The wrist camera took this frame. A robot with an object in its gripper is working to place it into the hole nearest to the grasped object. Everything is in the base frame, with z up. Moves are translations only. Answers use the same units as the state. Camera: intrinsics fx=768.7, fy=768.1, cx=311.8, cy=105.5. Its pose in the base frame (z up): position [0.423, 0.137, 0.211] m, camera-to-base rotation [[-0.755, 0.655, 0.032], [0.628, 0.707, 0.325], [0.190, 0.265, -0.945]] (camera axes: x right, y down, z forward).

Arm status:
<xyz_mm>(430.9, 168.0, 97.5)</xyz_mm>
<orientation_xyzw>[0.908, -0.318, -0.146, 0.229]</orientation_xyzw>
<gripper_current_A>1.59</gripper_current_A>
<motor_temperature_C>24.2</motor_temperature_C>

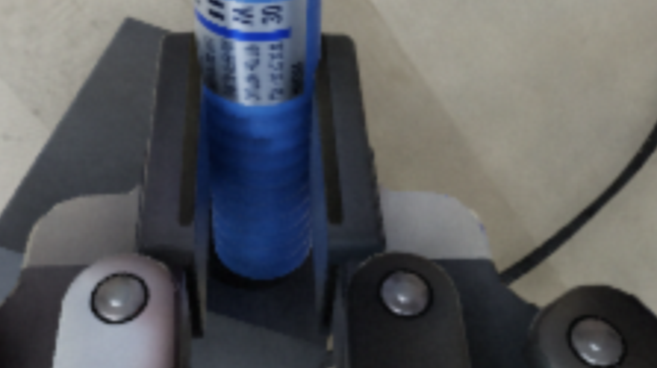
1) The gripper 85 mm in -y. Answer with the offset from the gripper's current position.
(0.0, -85.0, 0.0)

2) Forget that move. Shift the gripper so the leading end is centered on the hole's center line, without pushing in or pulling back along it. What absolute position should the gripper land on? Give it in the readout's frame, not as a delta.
(431.7, 165.1, 95.3)
